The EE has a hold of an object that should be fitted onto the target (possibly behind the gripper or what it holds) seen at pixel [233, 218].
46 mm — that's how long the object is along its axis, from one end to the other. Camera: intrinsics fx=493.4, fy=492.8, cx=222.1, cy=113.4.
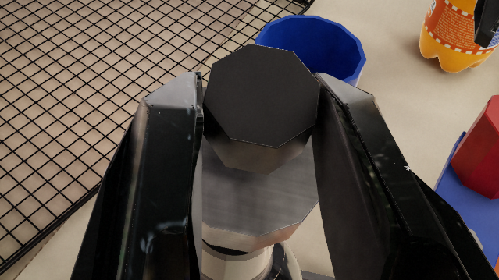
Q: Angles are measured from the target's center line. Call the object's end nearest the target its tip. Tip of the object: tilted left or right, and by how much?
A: Left by 2°

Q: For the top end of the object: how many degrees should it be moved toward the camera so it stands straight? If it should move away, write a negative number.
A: -15°

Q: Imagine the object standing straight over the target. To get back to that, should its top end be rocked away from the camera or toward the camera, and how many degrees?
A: Away from the camera, 15 degrees.

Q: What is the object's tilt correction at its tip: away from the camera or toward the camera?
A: The tip needs 15° toward the camera.

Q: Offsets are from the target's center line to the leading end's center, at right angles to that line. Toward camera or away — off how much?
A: 5 mm away from the camera.

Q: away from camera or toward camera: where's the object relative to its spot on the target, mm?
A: away from camera, 5 mm

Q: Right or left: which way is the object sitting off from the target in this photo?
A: right

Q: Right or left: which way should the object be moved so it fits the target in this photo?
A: left

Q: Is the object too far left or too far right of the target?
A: right
